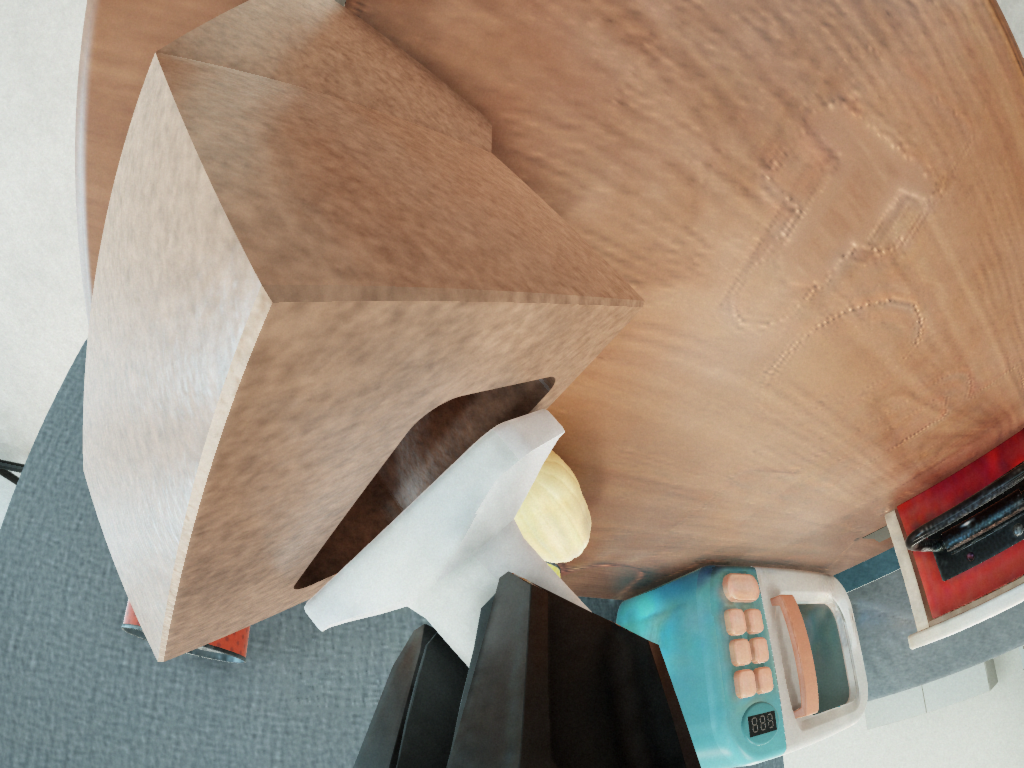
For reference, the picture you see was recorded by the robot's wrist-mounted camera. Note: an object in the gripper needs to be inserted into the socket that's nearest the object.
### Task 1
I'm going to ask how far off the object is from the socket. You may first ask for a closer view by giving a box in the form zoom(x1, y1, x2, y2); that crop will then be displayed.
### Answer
zoom(150, 210, 690, 750)
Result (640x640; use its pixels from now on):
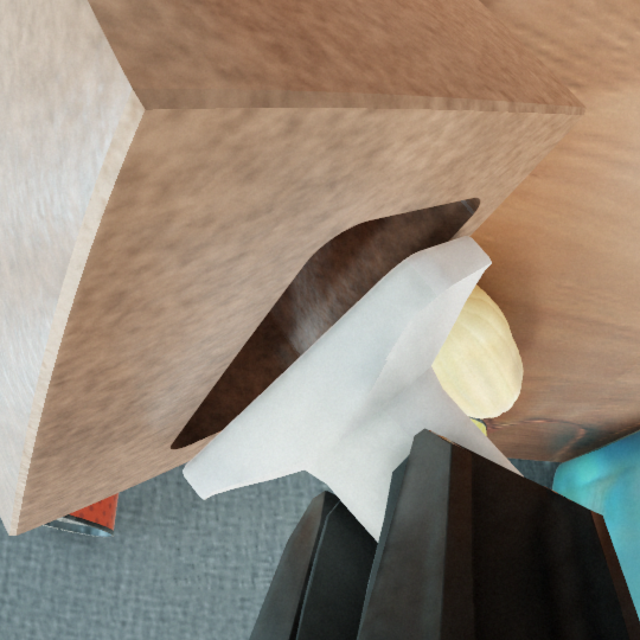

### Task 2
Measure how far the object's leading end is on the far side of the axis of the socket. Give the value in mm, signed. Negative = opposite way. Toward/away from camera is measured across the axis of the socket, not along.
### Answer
0.2

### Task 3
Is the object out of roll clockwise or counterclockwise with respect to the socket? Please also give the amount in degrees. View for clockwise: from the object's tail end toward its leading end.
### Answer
Clockwise, 14°

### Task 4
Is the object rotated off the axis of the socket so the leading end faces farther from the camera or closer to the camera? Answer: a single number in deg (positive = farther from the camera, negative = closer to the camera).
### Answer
-5

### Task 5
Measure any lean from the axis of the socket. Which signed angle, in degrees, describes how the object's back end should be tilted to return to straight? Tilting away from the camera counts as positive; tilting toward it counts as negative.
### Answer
-5°

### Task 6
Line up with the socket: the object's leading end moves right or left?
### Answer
Right

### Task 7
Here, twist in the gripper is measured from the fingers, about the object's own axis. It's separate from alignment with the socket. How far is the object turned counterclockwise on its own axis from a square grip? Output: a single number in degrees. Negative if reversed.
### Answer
-16

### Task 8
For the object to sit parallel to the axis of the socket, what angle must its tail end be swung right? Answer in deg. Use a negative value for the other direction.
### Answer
-4

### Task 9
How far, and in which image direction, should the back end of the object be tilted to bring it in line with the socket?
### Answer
4° to the left

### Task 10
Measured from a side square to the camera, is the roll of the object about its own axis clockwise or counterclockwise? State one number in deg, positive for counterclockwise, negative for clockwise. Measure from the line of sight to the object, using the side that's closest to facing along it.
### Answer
33
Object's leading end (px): (319, 358)
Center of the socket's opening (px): (312, 338)
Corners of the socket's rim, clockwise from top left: (332, 228), (493, 193), (304, 392), (162, 456)
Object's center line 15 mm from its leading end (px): (392, 445)
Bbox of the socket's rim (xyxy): [162, 193, 493, 456]
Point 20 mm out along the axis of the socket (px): (402, 461)
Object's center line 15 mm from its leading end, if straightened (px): (386, 450)
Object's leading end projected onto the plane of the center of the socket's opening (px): (308, 342)
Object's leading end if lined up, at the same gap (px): (324, 354)
